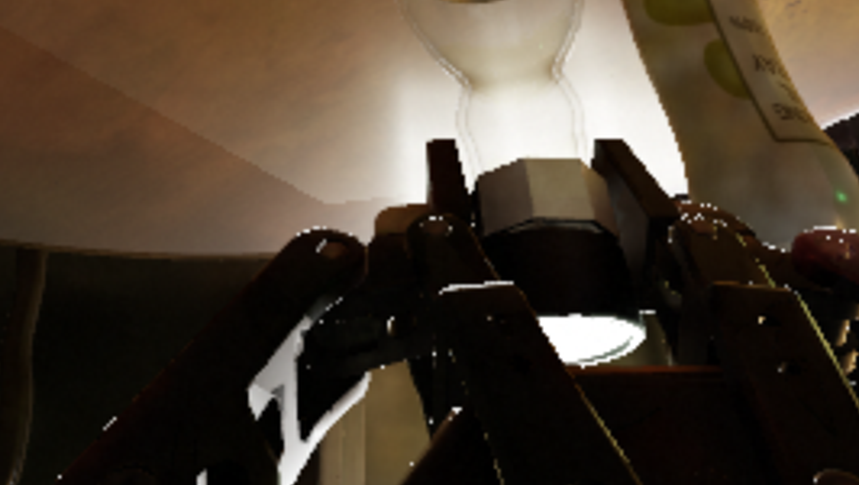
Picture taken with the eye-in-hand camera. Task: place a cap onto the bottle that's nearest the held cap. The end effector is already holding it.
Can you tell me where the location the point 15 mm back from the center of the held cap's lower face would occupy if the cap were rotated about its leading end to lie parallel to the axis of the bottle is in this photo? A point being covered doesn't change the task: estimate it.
x=551, y=334
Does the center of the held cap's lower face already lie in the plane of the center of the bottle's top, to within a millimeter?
yes
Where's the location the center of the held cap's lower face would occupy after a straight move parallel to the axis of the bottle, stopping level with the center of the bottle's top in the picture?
x=537, y=258
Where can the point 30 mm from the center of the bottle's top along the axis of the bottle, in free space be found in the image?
x=575, y=409
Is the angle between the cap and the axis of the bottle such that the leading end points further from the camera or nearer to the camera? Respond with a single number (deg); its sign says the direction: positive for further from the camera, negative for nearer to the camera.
-1
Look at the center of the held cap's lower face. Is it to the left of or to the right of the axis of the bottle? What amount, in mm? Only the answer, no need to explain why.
left, 2 mm
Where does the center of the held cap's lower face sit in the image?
x=538, y=261
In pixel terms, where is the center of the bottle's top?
x=545, y=250
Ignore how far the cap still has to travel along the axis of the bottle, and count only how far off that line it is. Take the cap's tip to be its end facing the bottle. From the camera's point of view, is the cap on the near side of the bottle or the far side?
The far side.
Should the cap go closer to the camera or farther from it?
Closer
